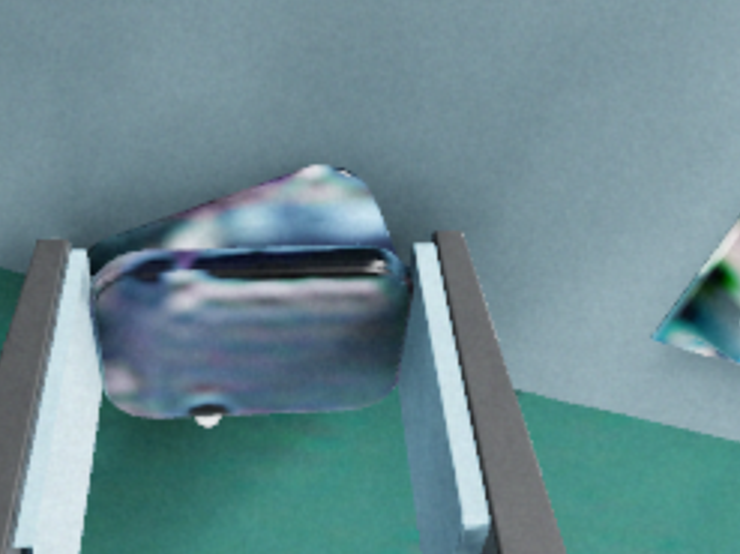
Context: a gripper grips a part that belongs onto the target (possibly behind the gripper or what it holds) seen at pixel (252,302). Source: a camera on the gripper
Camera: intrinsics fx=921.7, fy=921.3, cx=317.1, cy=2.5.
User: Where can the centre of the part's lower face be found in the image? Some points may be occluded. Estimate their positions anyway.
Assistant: (253, 322)
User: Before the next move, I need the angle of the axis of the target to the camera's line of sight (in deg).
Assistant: 43
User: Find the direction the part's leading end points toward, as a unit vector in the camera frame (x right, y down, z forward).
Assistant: [-0.07, -0.59, 0.81]
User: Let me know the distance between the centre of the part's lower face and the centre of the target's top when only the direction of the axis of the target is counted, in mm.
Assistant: 4
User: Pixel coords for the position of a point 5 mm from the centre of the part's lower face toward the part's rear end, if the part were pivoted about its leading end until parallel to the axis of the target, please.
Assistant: (253, 348)
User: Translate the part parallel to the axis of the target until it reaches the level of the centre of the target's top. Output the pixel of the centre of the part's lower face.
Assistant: (252, 303)
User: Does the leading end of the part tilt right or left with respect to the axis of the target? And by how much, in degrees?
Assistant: 1 degree right
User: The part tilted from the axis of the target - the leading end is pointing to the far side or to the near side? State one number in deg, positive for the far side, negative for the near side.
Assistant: -10
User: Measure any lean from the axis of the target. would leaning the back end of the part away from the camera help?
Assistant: no
